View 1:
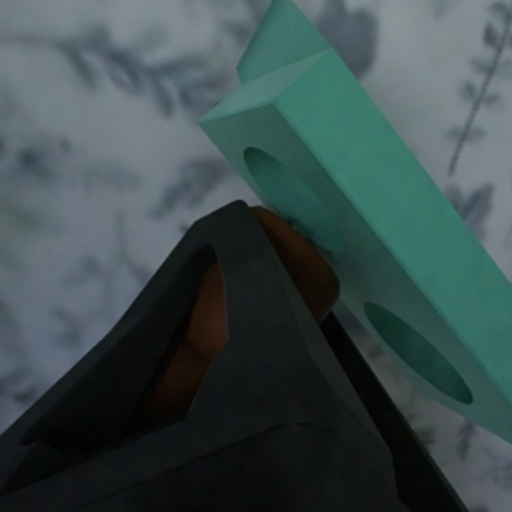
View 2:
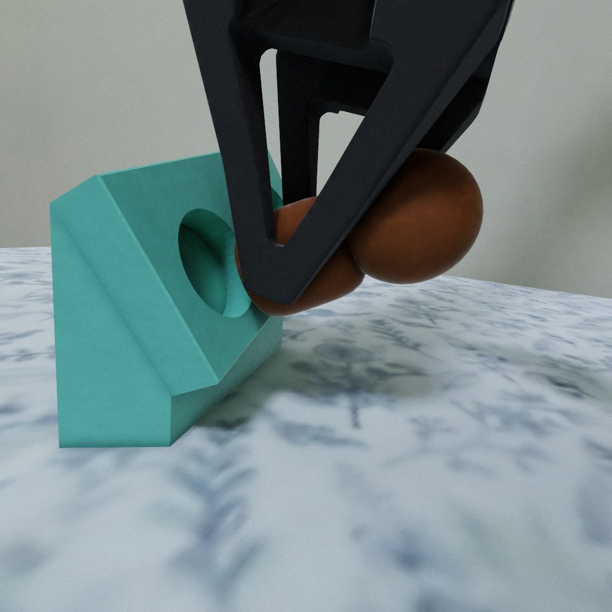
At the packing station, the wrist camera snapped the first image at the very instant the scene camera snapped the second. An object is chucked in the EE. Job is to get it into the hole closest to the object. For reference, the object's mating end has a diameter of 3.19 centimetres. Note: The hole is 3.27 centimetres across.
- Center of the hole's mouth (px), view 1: (292, 200)
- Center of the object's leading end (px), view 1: (297, 246)
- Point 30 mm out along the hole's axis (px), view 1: (194, 298)
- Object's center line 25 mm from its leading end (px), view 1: (224, 327)
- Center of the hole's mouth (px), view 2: (219, 262)
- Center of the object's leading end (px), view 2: (260, 271)
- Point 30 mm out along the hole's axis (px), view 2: (310, 224)
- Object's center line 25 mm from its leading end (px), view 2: (332, 245)
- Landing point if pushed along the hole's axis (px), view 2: (250, 275)
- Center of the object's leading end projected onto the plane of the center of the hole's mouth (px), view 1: (307, 235)
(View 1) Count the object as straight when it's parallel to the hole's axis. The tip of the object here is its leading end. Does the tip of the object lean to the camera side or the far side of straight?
It leans to the camera side, by 2°.
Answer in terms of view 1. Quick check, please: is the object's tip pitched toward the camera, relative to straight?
Yes
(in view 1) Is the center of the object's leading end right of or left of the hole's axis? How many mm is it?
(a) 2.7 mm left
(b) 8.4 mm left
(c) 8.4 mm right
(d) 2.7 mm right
c
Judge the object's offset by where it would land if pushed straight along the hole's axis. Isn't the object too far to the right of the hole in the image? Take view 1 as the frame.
Yes
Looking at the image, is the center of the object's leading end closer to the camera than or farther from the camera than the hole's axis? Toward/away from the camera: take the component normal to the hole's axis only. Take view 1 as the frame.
Farther
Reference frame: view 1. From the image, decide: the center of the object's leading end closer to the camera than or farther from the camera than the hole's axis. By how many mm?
12.6 mm farther
